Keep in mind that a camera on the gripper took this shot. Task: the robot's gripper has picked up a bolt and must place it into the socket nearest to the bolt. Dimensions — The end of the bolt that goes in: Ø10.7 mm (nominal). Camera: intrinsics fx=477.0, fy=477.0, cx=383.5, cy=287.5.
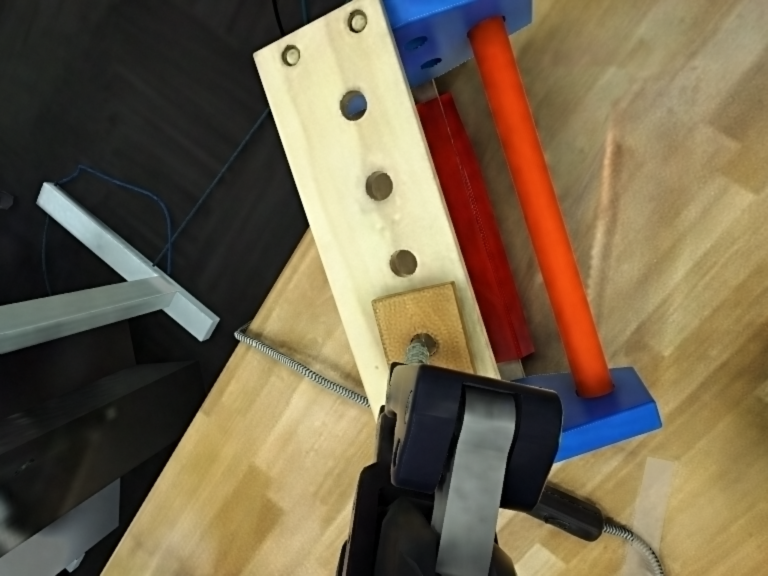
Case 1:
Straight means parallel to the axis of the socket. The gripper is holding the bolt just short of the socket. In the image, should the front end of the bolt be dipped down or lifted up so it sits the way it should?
down
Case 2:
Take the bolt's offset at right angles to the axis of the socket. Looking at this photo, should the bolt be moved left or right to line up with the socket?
It should be moved right.
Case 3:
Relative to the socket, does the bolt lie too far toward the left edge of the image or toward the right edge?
It lies too far toward the left edge.
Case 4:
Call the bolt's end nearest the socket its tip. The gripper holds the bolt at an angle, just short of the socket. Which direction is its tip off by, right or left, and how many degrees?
Left, 9 degrees
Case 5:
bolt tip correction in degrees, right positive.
9
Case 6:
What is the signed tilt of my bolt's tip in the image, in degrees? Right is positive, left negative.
-9°
